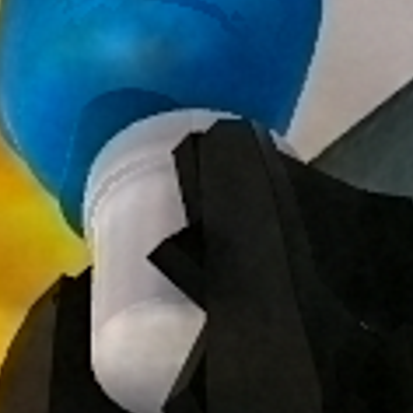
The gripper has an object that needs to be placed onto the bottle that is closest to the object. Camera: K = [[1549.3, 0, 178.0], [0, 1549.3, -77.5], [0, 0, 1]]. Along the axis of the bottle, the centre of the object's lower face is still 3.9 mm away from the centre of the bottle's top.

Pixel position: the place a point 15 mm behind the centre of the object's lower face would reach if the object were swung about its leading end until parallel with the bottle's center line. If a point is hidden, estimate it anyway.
[190, 298]
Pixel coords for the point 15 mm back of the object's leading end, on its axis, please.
[193, 298]
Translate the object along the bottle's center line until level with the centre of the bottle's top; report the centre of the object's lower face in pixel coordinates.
[203, 169]
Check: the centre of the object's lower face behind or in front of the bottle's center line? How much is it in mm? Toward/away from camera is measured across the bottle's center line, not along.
8 mm in front
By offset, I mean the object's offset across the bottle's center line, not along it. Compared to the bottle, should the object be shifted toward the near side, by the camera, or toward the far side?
Toward the far side, 8 mm.
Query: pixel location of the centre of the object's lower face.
[201, 194]
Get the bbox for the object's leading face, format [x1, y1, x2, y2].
[88, 106, 315, 274]
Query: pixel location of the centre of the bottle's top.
[125, 209]
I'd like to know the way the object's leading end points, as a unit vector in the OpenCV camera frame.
[0.07, -0.55, 0.83]
